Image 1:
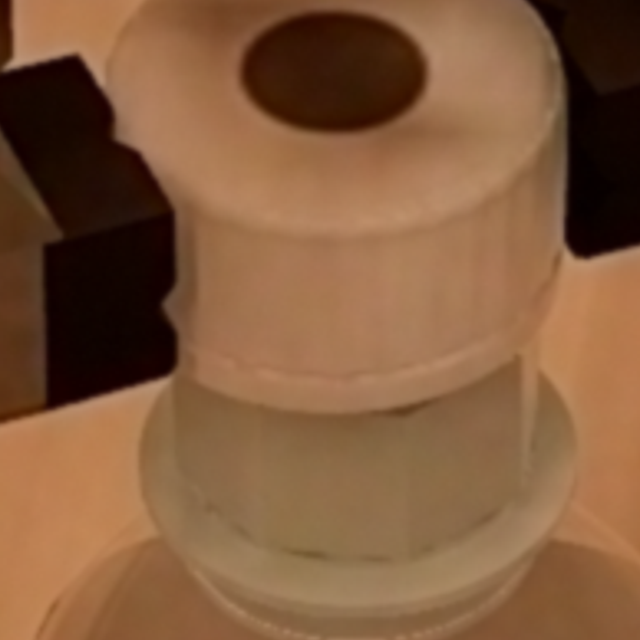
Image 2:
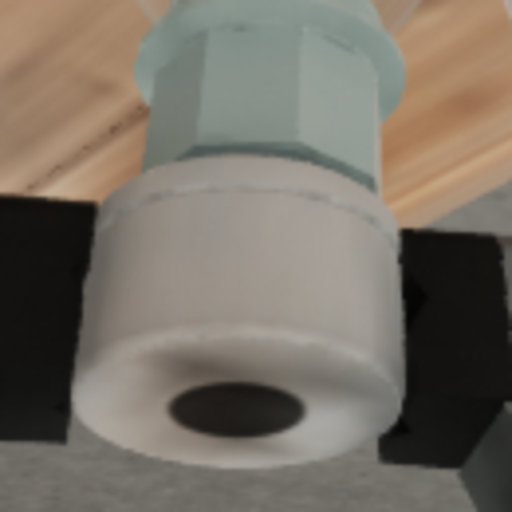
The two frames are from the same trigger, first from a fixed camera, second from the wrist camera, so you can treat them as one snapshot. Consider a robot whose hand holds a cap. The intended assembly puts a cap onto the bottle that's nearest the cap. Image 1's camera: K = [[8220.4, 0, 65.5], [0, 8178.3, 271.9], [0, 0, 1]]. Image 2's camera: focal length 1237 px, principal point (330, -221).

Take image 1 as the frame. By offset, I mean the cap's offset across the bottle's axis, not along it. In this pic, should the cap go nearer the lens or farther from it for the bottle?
Farther
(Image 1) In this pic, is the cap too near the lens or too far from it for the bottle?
Too near
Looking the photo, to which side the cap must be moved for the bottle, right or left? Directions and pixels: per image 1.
Right
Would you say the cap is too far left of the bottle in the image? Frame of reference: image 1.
Yes
